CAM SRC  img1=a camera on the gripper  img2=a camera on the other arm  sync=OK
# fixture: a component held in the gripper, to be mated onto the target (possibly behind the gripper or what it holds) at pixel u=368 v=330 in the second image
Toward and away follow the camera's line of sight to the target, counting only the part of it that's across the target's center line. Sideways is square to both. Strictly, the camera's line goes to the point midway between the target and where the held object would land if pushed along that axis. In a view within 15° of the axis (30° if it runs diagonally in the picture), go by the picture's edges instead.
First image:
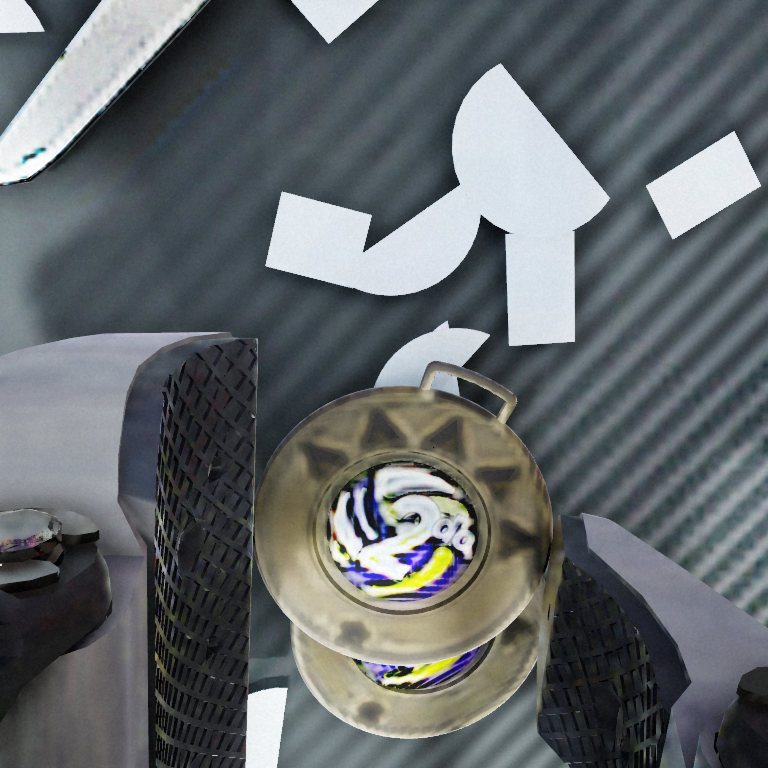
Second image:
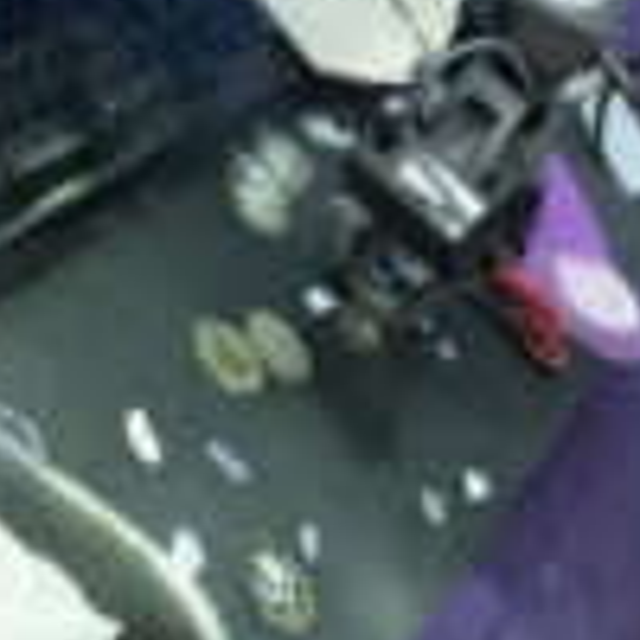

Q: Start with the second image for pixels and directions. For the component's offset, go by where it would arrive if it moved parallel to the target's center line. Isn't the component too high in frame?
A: Yes
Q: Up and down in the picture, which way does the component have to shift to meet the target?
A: Down
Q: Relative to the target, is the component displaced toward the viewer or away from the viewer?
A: Away from the viewer
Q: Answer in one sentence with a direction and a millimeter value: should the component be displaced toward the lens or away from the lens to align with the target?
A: It should be displaced 18.7 mm toward the lens.
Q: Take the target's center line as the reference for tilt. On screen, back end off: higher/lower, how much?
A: Higher, 8°
